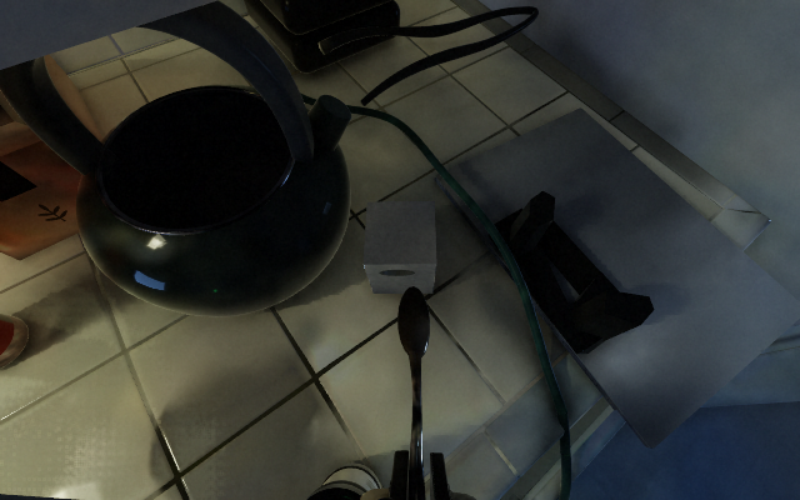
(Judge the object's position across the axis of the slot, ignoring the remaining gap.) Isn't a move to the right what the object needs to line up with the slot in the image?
No
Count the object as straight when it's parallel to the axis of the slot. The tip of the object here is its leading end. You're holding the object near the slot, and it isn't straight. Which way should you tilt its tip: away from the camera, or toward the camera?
toward
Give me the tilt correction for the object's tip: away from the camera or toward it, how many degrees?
Toward the camera, 18°
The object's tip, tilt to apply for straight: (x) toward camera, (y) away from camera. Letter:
x
